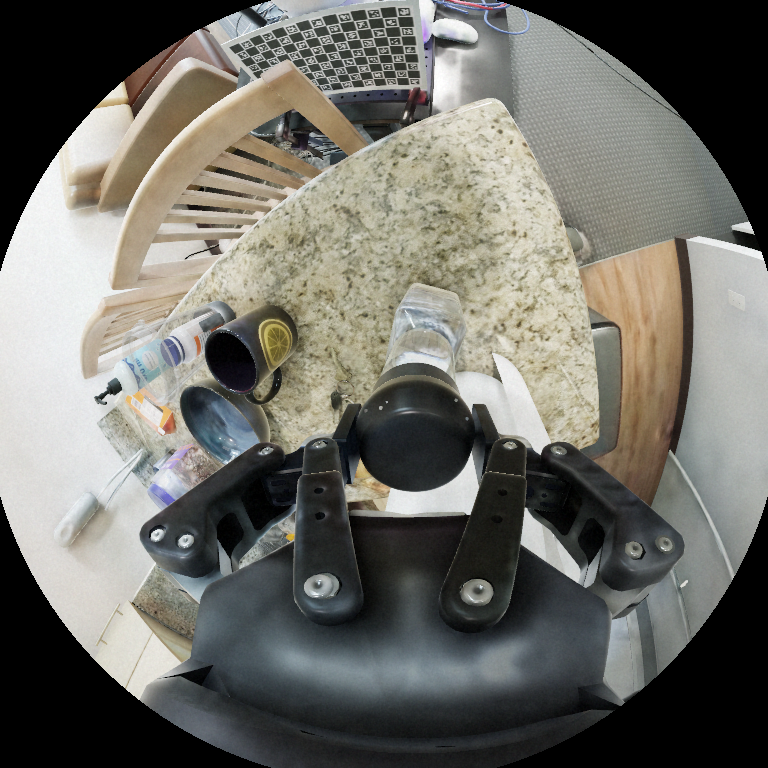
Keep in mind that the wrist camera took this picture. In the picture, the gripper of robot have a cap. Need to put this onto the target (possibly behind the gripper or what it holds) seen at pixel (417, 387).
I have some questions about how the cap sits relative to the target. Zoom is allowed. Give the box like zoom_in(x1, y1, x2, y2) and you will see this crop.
zoom_in(310, 310, 500, 500)
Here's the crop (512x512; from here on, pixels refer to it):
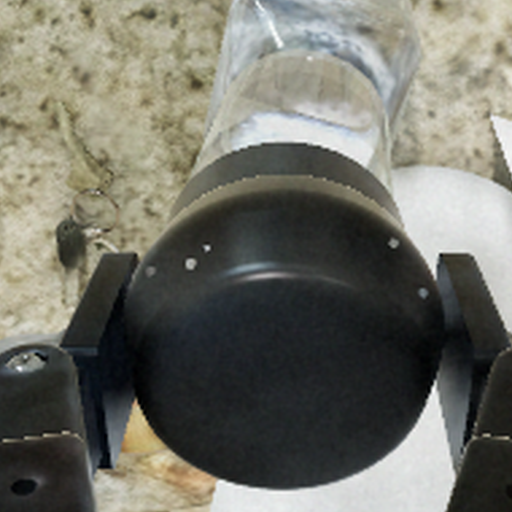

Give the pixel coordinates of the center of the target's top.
(288, 208)

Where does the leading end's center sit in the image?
(284, 254)

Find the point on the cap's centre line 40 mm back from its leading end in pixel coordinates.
(281, 389)

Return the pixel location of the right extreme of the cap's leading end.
(403, 270)

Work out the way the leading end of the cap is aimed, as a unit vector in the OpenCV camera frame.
[0.11, -0.44, 0.89]

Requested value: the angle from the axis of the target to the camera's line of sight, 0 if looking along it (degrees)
31°

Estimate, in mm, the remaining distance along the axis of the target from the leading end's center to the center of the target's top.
16.4 mm

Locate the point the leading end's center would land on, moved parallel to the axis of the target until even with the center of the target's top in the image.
(292, 210)

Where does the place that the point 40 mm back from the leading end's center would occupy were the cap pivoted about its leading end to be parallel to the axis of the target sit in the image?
(257, 401)

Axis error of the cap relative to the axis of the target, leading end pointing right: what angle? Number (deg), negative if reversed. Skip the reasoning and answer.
-5

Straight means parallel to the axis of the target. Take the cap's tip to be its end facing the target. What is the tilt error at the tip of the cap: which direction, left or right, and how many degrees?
Left, 5°

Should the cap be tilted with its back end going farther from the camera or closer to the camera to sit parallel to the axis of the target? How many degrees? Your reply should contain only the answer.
farther, 5°

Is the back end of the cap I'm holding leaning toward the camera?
Yes.

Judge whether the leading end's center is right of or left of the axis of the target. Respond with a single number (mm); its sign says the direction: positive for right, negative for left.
0.8

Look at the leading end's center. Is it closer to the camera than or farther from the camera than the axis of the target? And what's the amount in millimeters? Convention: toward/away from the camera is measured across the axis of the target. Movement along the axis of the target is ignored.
farther, 0.3 mm

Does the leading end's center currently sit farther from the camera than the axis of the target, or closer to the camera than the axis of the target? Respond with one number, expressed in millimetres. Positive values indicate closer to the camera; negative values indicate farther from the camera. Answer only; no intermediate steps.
-0.3
